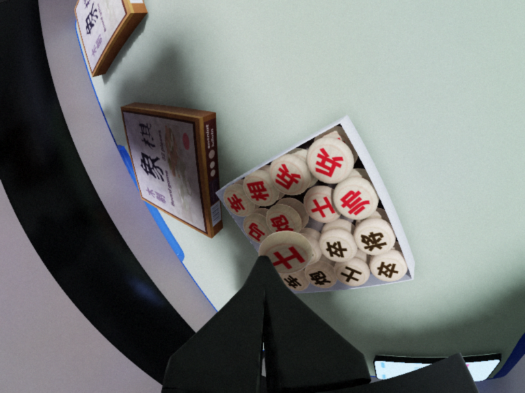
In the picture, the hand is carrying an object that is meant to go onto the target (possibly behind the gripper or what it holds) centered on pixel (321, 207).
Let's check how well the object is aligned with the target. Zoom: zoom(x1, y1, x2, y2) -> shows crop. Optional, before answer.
zoom(230, 150, 380, 300)
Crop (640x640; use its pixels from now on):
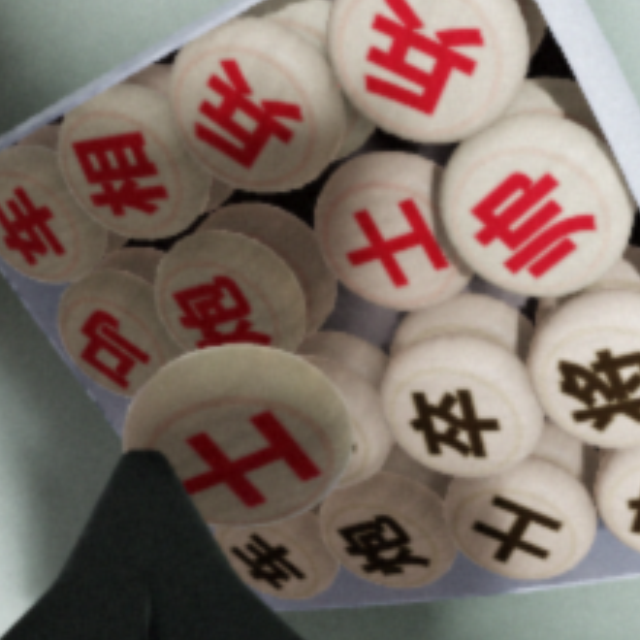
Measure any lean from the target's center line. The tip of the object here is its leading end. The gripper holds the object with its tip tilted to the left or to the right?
The tip is tilted to the left.
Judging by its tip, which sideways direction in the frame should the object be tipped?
Right
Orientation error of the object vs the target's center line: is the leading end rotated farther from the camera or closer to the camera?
Farther
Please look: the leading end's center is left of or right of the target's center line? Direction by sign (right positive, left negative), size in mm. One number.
-4.7
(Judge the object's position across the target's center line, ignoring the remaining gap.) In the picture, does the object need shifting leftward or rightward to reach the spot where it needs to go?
It needs shifting rightward.
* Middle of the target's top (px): [389, 246]
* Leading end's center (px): [238, 416]
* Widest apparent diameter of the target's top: 164 px
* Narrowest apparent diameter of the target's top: 131 px
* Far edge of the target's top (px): [355, 299]
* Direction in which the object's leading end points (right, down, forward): [0.07, -0.54, 0.84]
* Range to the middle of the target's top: 15.2 cm
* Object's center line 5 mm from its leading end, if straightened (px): [219, 443]
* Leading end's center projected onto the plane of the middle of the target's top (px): [362, 230]
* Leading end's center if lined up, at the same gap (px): [272, 436]
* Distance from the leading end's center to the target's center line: 4.7 mm
